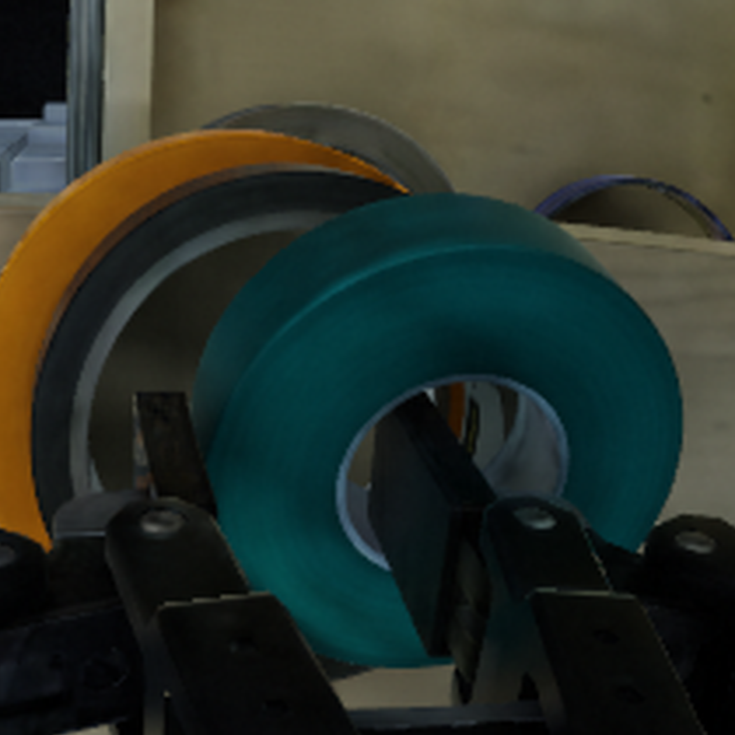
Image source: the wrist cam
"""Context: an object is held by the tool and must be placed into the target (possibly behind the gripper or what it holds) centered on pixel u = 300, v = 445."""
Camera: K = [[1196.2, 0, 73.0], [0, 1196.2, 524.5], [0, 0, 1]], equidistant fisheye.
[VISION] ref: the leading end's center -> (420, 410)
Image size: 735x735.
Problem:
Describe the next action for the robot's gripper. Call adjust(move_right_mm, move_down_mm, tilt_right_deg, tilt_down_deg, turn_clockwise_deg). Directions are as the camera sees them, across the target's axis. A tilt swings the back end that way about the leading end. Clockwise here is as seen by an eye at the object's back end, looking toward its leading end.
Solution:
adjust(-14.6, 12.4, -1, -15, 0)
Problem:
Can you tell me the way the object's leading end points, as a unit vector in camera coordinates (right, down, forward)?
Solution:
[-0.02, -0.59, 0.81]
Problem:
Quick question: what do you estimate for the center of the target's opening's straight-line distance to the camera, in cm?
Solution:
20.9 cm
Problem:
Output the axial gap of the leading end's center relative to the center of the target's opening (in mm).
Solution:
22 mm
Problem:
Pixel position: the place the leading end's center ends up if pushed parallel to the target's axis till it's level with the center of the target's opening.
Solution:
(386, 377)
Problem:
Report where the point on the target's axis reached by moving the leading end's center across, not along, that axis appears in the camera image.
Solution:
(324, 485)
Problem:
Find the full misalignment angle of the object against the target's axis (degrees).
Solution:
15°
